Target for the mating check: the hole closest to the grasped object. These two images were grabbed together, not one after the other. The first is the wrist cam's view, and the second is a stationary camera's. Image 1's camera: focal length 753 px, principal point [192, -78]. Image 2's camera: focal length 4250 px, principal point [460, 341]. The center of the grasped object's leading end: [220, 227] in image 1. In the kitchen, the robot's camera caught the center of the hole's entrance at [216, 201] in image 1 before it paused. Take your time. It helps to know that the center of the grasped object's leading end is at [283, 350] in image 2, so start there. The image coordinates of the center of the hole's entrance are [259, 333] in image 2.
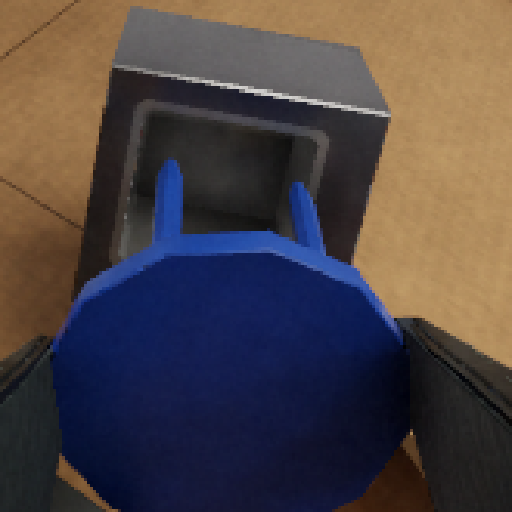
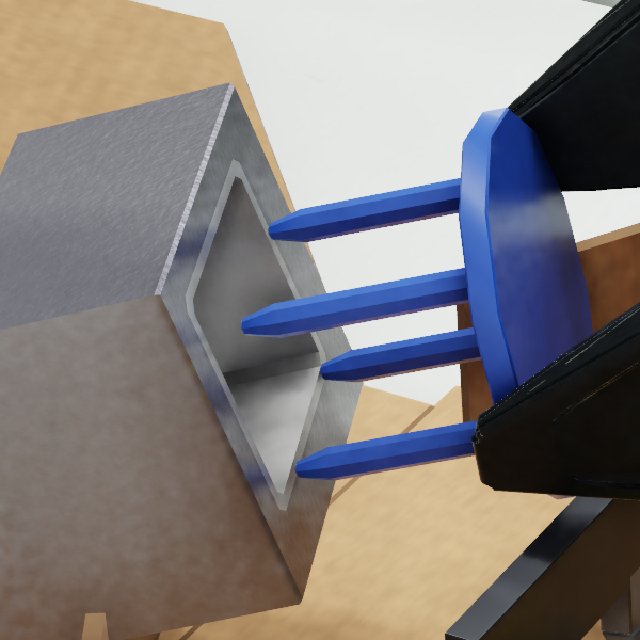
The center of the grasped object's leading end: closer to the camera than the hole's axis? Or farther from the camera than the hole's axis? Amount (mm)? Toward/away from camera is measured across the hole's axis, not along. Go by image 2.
3.8 mm farther
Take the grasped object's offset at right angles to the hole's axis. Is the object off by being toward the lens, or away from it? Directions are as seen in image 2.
Away from the lens, 3.8 mm.
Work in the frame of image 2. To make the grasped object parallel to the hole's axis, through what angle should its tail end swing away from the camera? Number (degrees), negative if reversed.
-3
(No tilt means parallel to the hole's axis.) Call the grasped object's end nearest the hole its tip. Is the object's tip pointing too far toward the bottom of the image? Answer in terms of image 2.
No
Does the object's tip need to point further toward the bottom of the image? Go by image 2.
Yes
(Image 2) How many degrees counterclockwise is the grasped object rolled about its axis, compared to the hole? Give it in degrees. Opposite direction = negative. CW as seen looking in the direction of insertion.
-1
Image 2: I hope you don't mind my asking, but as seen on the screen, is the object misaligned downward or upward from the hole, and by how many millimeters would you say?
Downward, 2.9 mm
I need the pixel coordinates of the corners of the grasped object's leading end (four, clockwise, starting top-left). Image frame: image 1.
[164, 155], [305, 180], [273, 295], [139, 273]
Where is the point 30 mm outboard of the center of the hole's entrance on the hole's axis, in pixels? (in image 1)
[216, 313]
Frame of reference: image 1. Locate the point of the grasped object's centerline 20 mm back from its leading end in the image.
[224, 307]
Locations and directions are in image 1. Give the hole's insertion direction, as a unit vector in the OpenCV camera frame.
[0.03, -0.21, 0.98]
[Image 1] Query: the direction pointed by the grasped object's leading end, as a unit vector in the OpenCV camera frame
[0.01, -0.27, 0.96]
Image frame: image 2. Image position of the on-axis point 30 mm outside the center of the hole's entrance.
[461, 288]
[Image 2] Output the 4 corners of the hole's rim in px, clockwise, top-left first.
[237, 170], [322, 360], [281, 500], [190, 305]
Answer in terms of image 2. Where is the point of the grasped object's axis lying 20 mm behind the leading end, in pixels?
[420, 324]
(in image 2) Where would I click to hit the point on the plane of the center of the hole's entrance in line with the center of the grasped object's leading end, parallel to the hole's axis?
[273, 352]
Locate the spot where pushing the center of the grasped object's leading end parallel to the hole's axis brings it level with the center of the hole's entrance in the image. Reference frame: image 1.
[220, 223]
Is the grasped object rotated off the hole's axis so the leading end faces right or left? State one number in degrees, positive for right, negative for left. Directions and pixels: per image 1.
-1
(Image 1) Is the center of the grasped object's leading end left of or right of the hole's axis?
Right
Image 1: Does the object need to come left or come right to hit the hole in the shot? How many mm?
Left, 0.9 mm
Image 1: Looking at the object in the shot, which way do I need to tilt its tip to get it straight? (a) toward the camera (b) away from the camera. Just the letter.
b
